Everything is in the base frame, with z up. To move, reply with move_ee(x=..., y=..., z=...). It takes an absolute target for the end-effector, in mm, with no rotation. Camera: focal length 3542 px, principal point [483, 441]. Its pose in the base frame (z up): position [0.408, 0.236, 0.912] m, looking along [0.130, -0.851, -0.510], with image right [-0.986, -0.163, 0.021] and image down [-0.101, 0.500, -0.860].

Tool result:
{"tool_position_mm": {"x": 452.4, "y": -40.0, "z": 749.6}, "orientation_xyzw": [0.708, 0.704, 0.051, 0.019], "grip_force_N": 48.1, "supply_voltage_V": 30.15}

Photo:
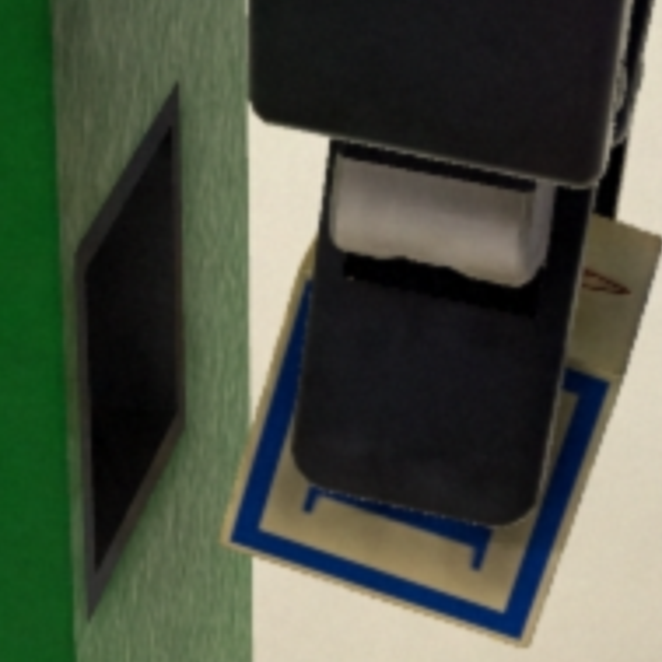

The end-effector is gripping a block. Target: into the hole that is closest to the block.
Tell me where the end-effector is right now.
{"x": 452.4, "y": -40.0, "z": 749.6}
